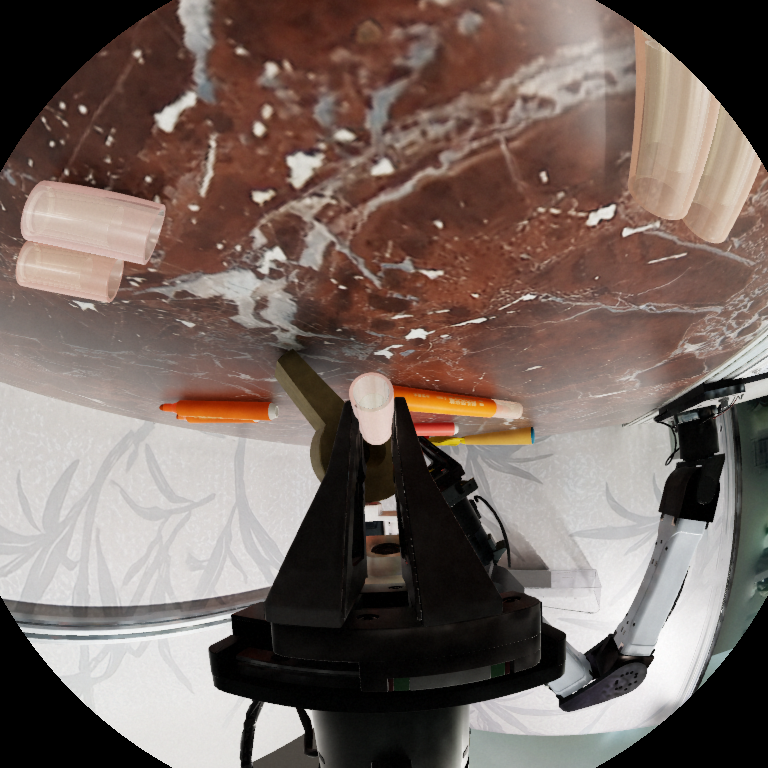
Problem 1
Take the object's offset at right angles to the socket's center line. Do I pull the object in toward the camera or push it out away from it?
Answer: Pull it in toward the camera, 2 mm.

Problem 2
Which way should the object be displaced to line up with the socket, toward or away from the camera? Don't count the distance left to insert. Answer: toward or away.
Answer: toward

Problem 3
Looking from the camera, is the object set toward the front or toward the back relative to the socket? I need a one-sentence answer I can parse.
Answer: It is set toward the back.

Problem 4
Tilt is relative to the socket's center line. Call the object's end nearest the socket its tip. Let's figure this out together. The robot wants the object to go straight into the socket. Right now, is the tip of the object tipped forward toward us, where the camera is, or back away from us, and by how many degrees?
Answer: Back away from us, 21 degrees.

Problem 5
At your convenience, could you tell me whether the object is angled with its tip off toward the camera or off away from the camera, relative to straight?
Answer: Away

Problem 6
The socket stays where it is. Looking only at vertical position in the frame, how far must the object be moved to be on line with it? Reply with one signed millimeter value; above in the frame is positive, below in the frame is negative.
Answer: -9 mm

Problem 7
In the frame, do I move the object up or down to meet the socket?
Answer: down

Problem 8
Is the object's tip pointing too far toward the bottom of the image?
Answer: Yes

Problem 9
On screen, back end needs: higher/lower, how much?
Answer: Lower, 18°
